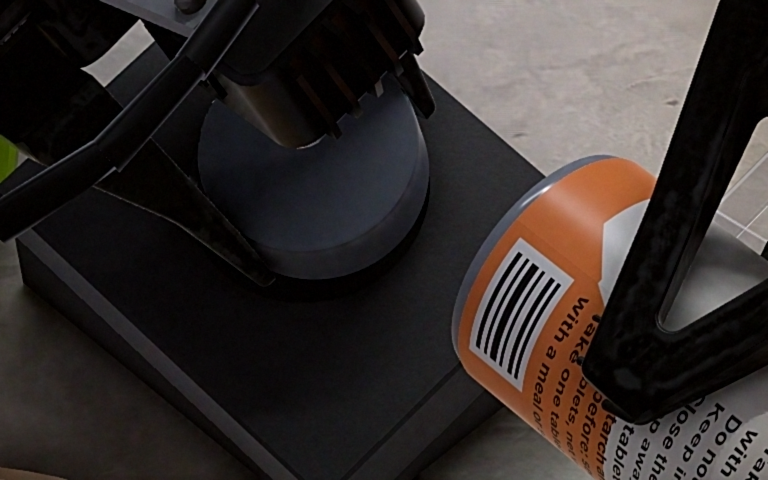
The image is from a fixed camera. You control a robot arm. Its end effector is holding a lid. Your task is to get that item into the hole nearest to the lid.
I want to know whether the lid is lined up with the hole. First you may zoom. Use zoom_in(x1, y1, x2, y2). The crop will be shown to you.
zoom_in(130, 0, 600, 470)
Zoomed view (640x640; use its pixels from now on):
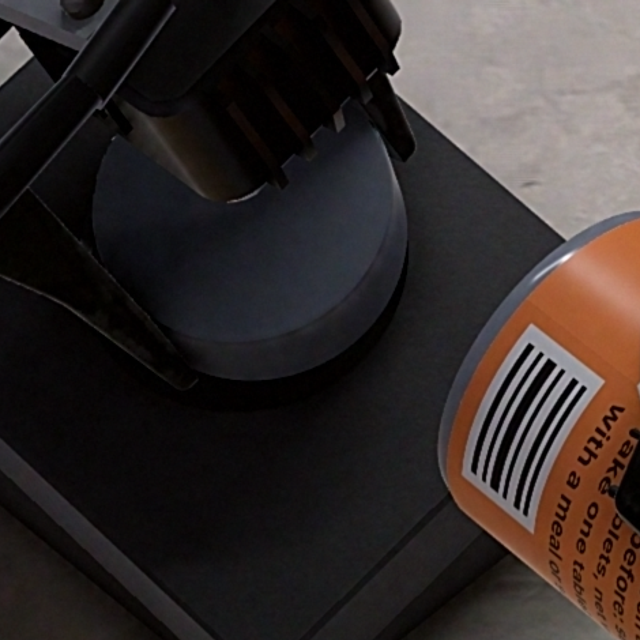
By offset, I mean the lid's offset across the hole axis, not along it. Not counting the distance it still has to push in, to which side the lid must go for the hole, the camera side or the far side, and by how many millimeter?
To the far side, 1.3 mm.
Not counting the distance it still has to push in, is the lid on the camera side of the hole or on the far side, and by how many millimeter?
On the camera side, 1.3 mm.
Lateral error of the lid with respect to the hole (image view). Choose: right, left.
Right
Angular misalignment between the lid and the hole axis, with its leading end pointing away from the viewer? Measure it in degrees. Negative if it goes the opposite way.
+2
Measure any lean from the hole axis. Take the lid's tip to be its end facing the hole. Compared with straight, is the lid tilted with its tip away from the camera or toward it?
It's tilted with its tip away from the camera.
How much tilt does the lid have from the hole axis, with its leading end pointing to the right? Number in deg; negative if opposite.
+4
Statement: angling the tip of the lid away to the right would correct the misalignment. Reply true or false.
false
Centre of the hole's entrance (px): (242, 256)
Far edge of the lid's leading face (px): (224, 105)
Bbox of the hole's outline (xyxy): [77, 106, 408, 410]
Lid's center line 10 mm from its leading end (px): (249, 217)
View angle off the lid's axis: 22°
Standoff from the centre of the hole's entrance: 8.2 mm
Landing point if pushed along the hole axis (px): (263, 258)
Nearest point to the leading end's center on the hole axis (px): (237, 236)
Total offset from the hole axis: 3.5 mm
